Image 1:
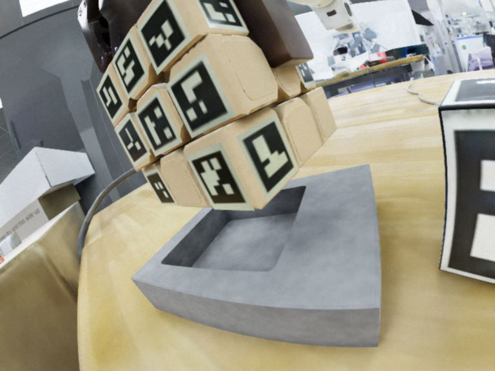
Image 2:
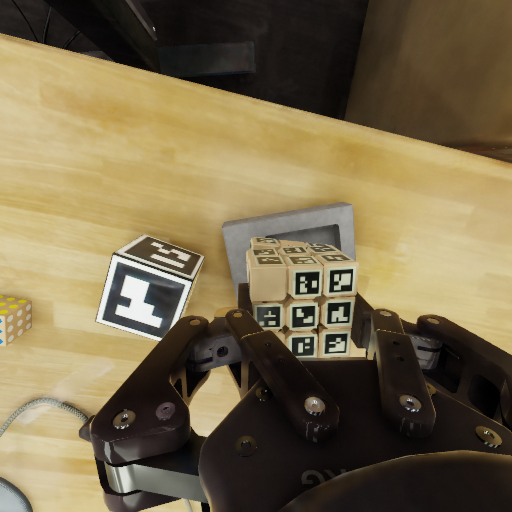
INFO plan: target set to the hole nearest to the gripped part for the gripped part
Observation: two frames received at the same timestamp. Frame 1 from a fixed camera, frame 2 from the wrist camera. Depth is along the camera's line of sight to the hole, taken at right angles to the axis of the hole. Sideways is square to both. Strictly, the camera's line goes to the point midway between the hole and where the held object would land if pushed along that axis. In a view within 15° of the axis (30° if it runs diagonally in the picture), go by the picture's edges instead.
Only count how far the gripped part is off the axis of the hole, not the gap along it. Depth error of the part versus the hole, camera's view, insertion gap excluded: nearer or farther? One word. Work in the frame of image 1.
nearer

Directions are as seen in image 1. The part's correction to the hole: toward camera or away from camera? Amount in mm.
Away from camera, 14 mm.

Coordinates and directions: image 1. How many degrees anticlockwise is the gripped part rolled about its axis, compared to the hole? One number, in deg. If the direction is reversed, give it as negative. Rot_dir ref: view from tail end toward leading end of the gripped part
-15.5

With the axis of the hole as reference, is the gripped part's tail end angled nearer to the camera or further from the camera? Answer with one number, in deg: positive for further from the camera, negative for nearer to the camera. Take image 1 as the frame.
-0.4

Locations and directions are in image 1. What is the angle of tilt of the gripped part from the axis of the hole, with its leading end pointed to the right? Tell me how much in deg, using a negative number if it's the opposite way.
+0.9
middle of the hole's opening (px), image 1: [236, 224]
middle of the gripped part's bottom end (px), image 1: [249, 168]
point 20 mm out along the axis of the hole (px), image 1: [218, 187]
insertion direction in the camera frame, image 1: [0.38, 0.87, 0.30]
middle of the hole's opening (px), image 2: [305, 265]
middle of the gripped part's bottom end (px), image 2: [285, 277]
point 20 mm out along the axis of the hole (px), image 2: [311, 273]
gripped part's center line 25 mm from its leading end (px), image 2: [291, 291]
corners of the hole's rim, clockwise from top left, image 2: [264, 236], [339, 223], [344, 291], [274, 303]
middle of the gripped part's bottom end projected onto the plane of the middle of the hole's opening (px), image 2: [281, 265]
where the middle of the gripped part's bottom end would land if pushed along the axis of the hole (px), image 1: [272, 223]
